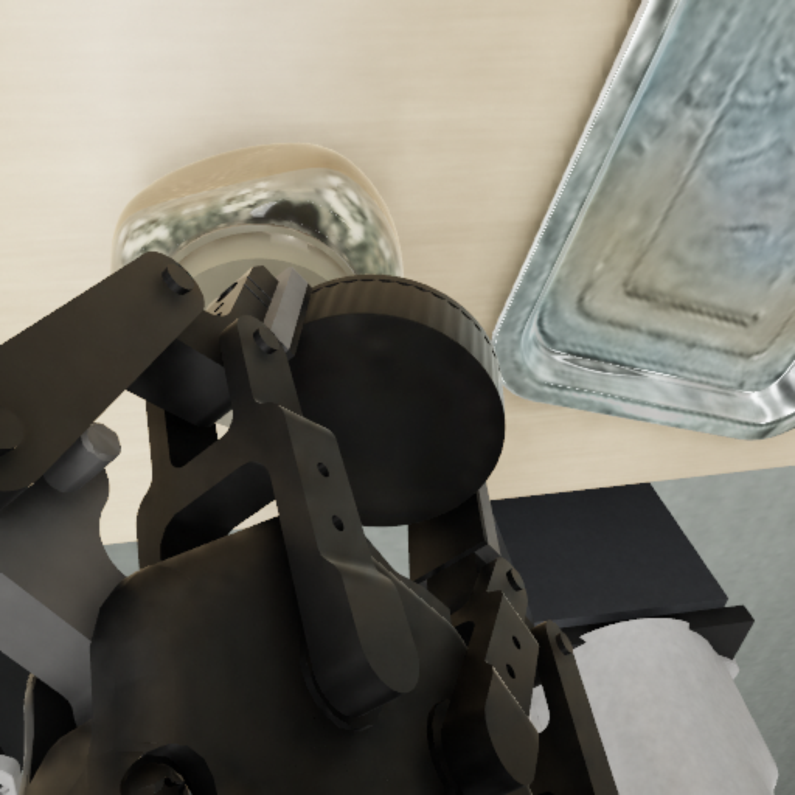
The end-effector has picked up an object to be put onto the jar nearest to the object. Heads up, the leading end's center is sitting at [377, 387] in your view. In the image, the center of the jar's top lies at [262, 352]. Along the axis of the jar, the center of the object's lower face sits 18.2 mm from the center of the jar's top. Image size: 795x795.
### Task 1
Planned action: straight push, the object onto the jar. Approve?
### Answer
Not yet. Tilt the object's rear end 13° right, pivoting on its leading end. Move the object 28.9 mm left and 3.1 mm towards the camera. Then push it straight on.
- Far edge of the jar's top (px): [276, 431]
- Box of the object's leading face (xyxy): [255, 274, 500, 478]
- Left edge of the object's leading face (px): [256, 386]
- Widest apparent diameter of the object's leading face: 246 px
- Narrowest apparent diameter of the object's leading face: 204 px
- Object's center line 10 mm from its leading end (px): [374, 409]
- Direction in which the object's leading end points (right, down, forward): [0.06, -0.57, 0.82]
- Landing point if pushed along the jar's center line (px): [368, 350]
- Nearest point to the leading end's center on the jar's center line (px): [262, 390]
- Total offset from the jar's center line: 29.1 mm
